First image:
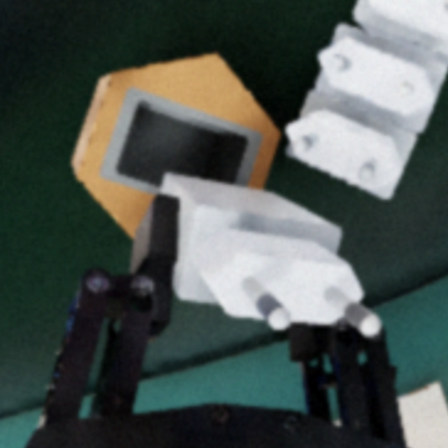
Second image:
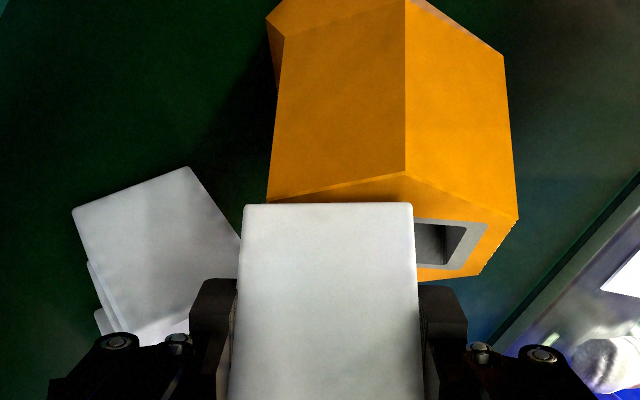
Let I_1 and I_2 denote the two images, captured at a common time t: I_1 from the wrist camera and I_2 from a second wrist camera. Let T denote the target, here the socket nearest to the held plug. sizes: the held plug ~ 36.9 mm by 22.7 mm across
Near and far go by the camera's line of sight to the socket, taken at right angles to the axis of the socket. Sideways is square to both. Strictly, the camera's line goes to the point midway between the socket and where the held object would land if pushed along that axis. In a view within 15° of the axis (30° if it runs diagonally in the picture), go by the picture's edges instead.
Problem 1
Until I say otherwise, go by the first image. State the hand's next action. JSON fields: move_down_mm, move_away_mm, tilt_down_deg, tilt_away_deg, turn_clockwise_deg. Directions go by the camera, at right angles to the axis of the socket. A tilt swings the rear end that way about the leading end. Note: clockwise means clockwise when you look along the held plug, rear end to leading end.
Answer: {"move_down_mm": -12.9, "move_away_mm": -17.0, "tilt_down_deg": -3, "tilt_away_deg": 2, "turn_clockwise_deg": 7}

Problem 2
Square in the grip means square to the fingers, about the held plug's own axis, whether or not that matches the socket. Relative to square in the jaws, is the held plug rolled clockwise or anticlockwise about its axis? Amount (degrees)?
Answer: 4° anticlockwise
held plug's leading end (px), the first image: [213, 217]
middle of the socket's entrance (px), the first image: [183, 154]
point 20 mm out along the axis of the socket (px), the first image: [200, 161]
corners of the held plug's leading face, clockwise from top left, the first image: [164, 171], [275, 192], [259, 259], [149, 242]
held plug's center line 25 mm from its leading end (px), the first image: [235, 238]
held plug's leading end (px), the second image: [329, 226]
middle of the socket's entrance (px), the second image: [382, 241]
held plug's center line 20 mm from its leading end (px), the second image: [328, 307]
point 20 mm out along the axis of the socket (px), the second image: [381, 316]
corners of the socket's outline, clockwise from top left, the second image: [310, 214], [468, 227], [446, 265], [306, 254]
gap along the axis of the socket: 5 mm
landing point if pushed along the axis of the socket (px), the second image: [330, 208]
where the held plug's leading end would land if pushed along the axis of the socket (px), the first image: [209, 214]

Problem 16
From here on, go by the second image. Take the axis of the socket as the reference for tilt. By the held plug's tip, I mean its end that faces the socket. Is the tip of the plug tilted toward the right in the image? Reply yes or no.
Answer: no

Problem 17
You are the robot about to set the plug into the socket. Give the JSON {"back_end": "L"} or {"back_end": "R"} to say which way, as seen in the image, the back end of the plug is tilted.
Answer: {"back_end": "R"}
